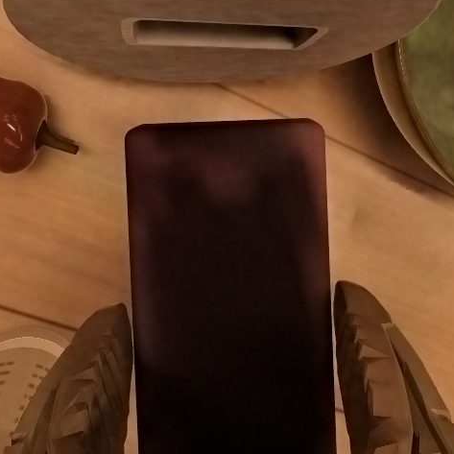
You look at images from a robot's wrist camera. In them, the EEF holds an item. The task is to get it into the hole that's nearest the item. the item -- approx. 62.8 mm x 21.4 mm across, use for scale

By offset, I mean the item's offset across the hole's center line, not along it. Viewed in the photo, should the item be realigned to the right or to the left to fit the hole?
Right
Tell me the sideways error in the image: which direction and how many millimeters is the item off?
Left, 1.7 mm
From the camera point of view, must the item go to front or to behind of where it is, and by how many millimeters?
To behind, 1.5 mm
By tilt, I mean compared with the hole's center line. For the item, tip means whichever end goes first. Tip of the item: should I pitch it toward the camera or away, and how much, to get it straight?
Away, 14°
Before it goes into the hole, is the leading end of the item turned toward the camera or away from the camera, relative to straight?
toward
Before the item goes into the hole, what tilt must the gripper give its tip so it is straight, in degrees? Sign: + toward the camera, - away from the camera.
-14°
